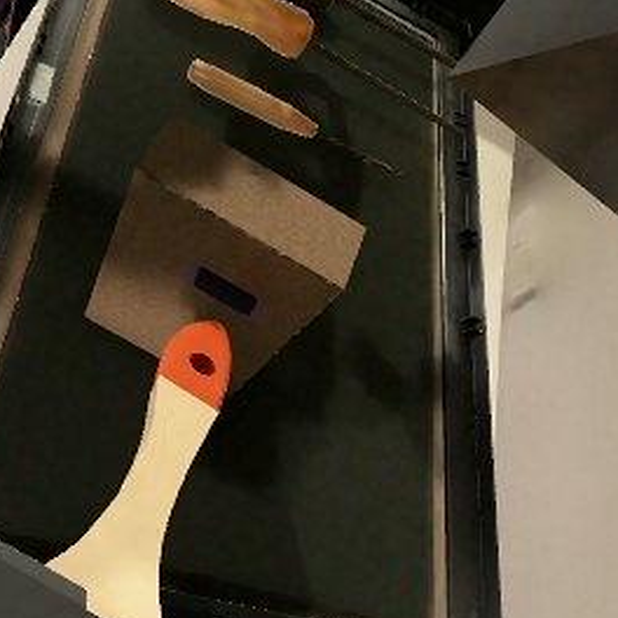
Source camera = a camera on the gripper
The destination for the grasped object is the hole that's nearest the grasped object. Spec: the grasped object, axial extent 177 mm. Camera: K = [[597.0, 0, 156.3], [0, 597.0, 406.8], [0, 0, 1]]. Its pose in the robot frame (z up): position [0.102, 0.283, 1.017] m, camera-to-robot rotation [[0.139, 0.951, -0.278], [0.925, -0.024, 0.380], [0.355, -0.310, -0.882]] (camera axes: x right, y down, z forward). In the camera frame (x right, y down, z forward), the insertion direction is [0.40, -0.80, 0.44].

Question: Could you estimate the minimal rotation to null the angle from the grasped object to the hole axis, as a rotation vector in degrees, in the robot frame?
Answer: [7, 11, 3]
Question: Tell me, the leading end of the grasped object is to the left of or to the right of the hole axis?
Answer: right
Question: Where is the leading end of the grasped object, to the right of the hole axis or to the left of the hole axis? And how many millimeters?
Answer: 2.6 mm right
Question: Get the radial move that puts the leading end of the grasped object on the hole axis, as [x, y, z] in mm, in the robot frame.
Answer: [-1.4, -2.0, -1.1]
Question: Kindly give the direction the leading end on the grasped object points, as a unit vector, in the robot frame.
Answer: [-0.78, 0.59, -0.22]
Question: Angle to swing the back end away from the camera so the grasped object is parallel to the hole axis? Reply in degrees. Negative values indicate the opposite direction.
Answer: 13
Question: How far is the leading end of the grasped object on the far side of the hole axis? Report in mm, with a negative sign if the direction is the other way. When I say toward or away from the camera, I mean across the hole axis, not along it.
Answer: -0.5
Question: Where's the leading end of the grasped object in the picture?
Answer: (215, 328)
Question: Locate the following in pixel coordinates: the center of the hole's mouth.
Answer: (224, 292)
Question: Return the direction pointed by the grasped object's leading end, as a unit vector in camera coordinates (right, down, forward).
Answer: [0.36, -0.69, 0.63]
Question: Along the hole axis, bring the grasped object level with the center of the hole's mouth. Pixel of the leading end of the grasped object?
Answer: (231, 294)
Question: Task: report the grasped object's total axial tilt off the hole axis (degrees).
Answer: 13
